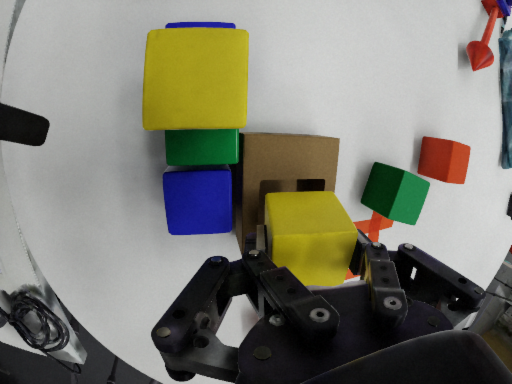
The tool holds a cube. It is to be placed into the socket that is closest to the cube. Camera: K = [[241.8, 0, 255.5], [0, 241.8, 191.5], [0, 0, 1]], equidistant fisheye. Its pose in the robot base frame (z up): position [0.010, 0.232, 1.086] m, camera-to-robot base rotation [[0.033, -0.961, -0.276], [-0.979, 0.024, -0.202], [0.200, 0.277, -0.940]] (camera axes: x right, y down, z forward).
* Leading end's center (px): (297, 219)
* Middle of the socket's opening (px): (291, 212)
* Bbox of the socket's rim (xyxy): [256, 178, 325, 244]
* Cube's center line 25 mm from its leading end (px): (303, 240)
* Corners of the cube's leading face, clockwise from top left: (264, 191), (333, 190), (324, 243), (264, 245)
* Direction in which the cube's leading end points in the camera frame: [-0.01, -0.47, 0.88]
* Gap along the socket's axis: 14 mm
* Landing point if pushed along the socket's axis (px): (291, 212)
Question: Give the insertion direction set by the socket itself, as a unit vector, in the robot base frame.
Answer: [0.00, 0.00, -1.00]
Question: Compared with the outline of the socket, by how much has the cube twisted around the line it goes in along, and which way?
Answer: Anticlockwise, 4.0°.
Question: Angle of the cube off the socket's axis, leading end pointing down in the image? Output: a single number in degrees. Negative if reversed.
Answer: -11.9
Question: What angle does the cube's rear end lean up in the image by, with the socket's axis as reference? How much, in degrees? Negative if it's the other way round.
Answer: -11.9
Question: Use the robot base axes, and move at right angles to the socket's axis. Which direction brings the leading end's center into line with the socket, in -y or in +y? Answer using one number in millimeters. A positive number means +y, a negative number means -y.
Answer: 0
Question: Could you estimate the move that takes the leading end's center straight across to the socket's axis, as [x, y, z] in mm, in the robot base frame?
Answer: [0.7, -0.2, 0.0]
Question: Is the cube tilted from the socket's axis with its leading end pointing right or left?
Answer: Right
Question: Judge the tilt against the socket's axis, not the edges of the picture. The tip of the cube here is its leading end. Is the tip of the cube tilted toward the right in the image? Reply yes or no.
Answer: yes
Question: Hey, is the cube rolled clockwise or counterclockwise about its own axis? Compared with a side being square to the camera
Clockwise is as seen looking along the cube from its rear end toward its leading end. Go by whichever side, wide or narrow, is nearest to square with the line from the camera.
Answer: Clockwise
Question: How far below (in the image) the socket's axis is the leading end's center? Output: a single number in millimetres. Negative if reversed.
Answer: +1
